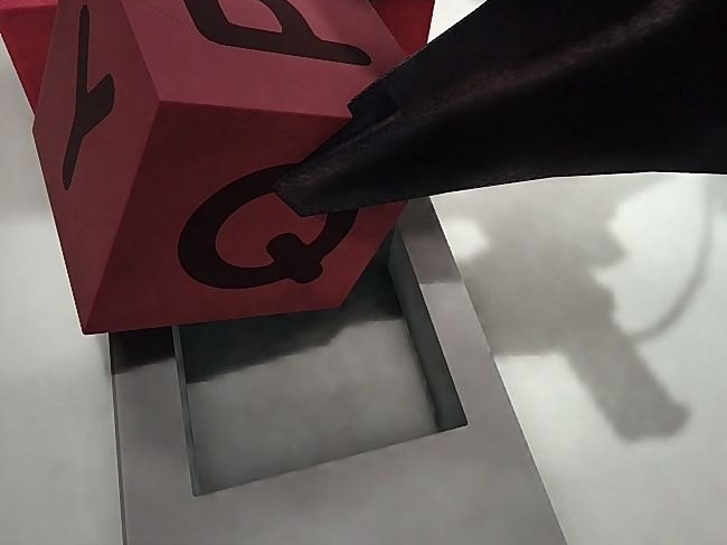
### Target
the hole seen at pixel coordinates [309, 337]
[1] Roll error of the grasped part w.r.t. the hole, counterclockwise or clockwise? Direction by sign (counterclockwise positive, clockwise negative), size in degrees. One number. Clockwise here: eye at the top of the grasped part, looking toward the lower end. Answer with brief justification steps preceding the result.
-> Across its lower end, its midline runs from [54, 223] to [297, 219]
Matched to the hole, that would run from [52, 208] to [302, 232]
So it's rolled about 9° counterclockwise
Final answer: 9
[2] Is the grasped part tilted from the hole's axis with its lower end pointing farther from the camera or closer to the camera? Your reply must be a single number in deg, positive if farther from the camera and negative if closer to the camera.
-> -7
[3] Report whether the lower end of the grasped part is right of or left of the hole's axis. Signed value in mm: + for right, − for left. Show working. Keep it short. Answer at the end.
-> Lower end at [189, 221], hole at [309, 337]
Gap along the axis ≈ 11.1 mm
Pushed straight in, it lands at [195, 252]
Its miss has a component of 103.9 px left
Scale that way ≈ 4.99 px/mm
Offset = 103.9 / 4.99 = 20.8 mm
Final answer: -20.8
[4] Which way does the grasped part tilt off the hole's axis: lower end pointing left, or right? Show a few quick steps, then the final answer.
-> Lower end at [189, 221]
30 mm back along its center line: [236, 106]
If it were straight, that would be at [167, 113]
The difference has a component of 68.3 px right
At about 6.07 px/mm, that's 68.3 / 6.07 = 11.3 mm
Its top leans asin(11.3 / 30) = 22° that way, so its lower end points left
Final answer: Left
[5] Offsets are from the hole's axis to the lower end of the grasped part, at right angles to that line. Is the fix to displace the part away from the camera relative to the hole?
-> No
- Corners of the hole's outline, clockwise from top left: [163, 256], [395, 217], [468, 425], [193, 497]
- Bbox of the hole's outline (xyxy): [163, 217, 468, 497]
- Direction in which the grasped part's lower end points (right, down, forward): [-0.47, 0.68, 0.57]
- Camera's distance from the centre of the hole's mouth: 14.8 cm
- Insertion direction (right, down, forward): [-0.14, 0.60, 0.79]
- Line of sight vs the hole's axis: 28 deg
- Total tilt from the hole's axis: 23 deg
